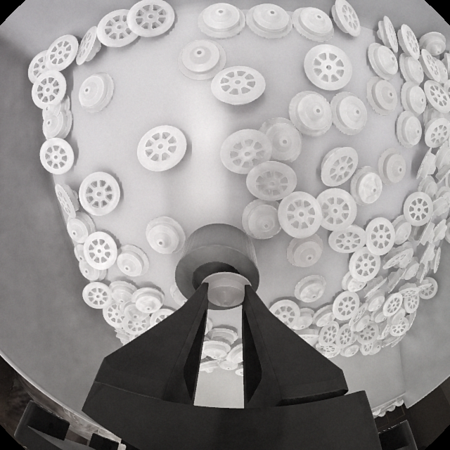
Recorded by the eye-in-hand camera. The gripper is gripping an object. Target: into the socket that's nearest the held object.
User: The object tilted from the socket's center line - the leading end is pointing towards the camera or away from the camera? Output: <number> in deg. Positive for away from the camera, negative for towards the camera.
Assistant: -12
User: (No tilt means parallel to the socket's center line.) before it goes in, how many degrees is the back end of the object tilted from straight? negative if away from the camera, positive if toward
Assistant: -12°
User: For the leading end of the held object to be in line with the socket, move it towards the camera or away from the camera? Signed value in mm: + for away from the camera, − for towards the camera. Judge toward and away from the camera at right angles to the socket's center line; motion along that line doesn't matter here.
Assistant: +0.4
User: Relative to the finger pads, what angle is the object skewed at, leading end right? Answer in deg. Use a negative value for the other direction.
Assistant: -1
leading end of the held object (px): (226, 286)
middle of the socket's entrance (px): (216, 282)
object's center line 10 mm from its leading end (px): (225, 301)
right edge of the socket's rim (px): (242, 283)
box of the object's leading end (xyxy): [201, 270, 251, 299]
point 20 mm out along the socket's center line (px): (214, 307)
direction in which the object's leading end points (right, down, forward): [0.04, -0.60, 0.80]
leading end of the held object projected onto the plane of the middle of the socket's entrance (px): (226, 282)
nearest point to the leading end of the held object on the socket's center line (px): (216, 286)
